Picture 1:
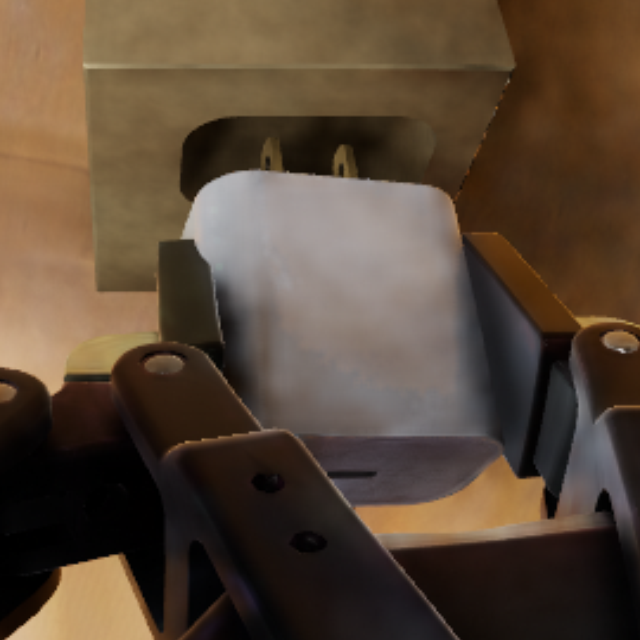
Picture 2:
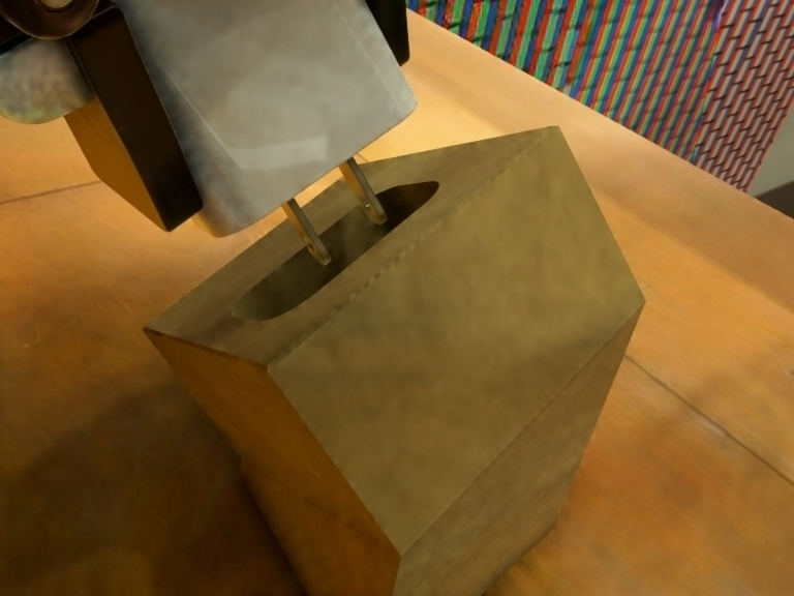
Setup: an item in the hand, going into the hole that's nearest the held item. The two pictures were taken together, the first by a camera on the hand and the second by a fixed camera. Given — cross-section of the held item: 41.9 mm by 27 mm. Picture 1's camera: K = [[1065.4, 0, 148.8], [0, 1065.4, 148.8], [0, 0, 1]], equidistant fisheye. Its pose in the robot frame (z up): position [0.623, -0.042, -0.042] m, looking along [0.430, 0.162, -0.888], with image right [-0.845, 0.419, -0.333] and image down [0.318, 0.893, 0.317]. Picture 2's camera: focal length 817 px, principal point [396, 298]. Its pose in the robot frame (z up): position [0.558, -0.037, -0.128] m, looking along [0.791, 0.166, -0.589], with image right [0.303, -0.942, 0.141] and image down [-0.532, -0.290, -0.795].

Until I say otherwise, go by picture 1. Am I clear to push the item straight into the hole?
Not yet. Swing the item's back end 3° to the far side, pivoting on its leading end. Turn it 9° counterclockwise, as seen from its back end. Shift the item 6 mm to the far side. Then push it straight in.
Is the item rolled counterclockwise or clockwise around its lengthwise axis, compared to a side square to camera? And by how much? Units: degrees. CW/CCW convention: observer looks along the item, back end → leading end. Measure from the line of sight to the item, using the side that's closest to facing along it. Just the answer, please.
clockwise, 22°
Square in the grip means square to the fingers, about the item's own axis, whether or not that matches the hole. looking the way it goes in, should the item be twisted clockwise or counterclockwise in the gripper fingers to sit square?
counterclockwise
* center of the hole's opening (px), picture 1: [306, 166]
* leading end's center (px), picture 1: [305, 147]
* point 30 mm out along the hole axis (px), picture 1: [324, 323]
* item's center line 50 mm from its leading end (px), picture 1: [342, 424]
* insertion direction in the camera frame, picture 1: [-0.02, -0.82, 0.57]
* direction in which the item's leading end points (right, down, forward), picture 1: [-0.02, -0.78, 0.62]
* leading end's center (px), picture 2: [353, 241]
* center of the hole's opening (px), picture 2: [334, 247]
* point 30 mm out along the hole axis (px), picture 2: [243, 106]
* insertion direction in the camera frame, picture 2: [0.50, 0.79, 0.34]
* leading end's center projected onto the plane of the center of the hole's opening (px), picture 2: [354, 243]
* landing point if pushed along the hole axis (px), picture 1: [305, 145]
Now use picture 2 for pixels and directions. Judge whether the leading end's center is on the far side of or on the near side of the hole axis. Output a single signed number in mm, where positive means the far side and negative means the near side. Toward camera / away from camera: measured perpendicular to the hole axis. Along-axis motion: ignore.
-5
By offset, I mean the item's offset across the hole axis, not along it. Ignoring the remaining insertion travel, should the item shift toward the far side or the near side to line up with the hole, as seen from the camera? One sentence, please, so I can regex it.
It should shift toward the far side.
